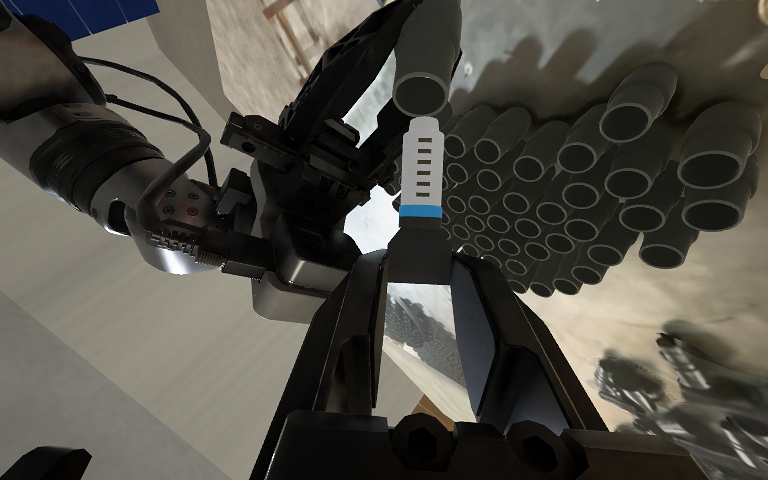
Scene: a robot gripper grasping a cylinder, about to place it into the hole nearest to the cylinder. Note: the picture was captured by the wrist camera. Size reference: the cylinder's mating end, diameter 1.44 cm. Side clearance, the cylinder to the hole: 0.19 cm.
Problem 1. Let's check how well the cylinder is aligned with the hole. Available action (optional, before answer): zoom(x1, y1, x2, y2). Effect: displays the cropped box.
zoom(300, 30, 540, 270)
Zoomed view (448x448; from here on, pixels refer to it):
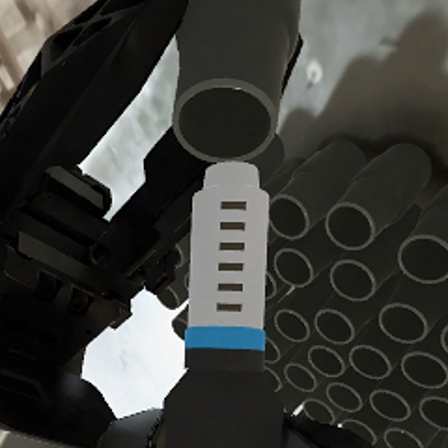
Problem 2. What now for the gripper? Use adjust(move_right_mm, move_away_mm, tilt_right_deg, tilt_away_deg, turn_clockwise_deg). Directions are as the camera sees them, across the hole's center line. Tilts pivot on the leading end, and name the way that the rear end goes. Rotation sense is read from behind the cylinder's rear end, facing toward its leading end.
adjust(-2.7, 0.5, -5, -20, 0)
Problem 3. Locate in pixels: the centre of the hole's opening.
[223, 127]
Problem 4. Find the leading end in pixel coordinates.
[231, 171]
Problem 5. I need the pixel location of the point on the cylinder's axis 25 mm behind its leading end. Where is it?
[226, 303]
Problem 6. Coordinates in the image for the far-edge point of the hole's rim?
[219, 161]
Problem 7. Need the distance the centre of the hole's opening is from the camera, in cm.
11.5 cm
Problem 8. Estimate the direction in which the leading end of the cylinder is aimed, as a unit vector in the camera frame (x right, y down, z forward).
[0.04, -1.00, -0.05]
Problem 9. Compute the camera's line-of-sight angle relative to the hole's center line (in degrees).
45
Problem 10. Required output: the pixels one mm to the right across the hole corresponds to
5.0
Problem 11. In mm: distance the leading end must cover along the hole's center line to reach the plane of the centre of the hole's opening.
10.9 mm
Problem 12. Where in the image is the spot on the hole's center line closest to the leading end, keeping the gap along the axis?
[217, 172]
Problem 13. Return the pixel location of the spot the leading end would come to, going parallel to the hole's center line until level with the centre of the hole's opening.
[237, 126]
